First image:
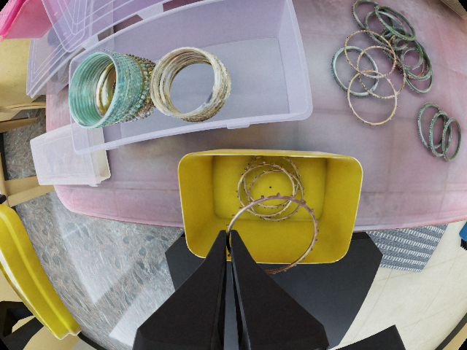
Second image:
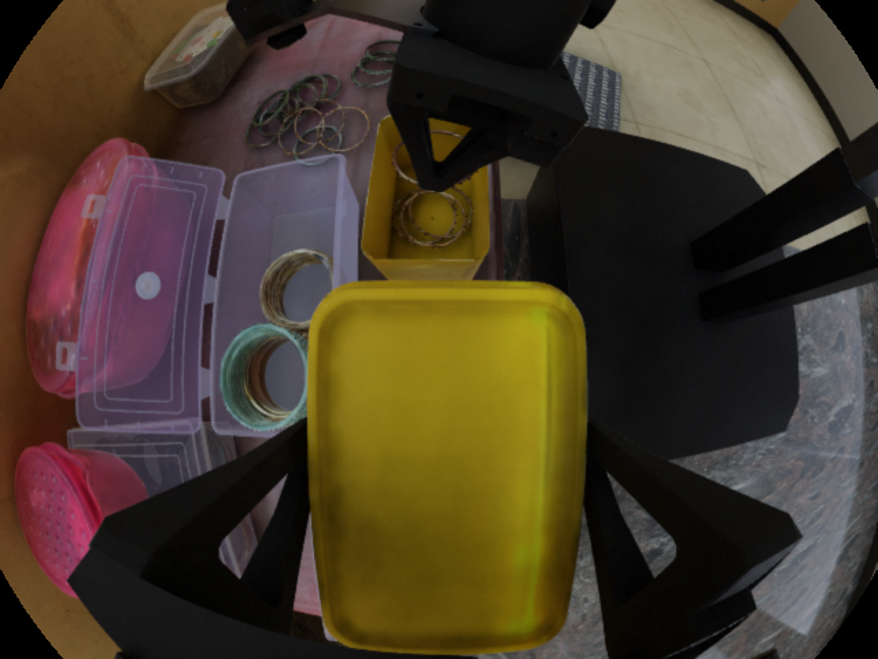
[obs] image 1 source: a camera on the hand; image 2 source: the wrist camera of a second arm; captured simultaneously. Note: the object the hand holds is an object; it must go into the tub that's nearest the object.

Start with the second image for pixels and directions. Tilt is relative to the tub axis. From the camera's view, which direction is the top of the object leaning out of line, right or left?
Right

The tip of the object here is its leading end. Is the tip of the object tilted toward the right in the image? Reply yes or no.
no

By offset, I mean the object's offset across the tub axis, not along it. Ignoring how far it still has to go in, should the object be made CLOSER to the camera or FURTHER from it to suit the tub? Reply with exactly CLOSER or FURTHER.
CLOSER

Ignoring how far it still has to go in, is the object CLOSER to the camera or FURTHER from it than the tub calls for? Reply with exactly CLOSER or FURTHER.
FURTHER

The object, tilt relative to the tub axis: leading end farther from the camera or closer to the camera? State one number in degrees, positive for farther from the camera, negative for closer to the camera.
-10
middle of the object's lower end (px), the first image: (272,237)
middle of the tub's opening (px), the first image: (269,214)
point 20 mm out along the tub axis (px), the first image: (269,229)
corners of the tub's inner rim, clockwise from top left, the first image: (178,155), (362,158), (343,260), (189,254)
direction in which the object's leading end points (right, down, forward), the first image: [-0.01, -0.27, 0.96]
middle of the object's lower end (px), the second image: (436,157)
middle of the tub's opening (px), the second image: (428,177)
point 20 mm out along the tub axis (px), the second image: (427,161)
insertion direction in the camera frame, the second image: [0.01, 0.14, 0.99]
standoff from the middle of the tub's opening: 20.6 mm
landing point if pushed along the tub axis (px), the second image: (436,175)
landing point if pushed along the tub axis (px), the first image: (272,222)

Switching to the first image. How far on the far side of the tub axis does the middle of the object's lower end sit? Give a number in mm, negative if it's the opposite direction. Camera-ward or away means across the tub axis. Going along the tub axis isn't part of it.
5.8

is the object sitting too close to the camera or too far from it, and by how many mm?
too far from the camera, 5.8 mm
